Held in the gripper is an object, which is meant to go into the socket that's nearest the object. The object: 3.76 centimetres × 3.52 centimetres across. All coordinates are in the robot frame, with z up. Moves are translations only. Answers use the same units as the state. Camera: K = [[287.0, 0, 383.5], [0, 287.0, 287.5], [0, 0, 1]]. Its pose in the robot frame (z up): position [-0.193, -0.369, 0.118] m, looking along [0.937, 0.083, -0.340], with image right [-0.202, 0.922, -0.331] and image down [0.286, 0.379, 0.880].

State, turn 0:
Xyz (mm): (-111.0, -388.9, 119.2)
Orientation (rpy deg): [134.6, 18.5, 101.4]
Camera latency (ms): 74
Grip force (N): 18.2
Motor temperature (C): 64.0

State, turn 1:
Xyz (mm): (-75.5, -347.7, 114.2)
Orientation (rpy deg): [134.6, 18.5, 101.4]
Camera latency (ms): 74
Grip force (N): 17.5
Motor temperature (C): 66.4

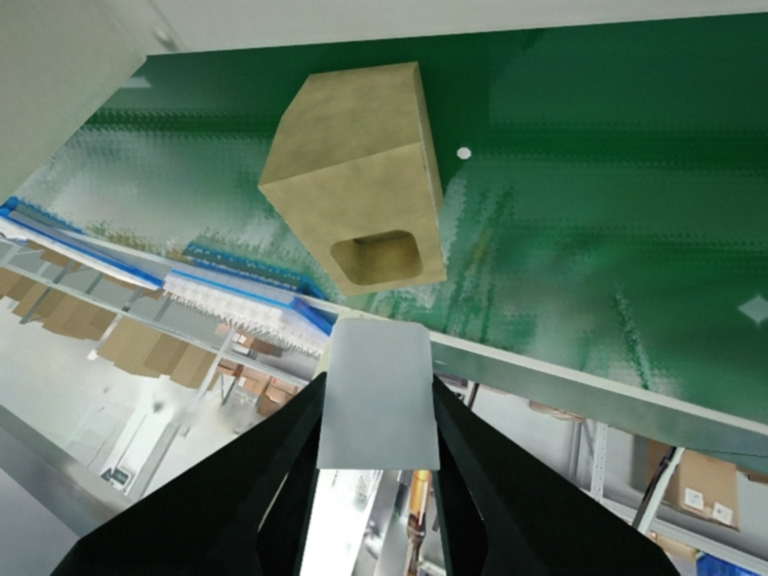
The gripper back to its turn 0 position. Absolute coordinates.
(-111.0, -388.9, 119.2)
